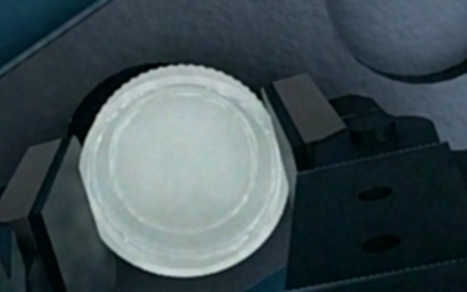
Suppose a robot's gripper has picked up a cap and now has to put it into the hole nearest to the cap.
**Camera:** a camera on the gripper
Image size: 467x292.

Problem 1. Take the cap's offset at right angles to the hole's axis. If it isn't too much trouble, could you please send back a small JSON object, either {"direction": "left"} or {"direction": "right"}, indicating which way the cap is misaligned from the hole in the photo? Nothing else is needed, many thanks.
{"direction": "right"}
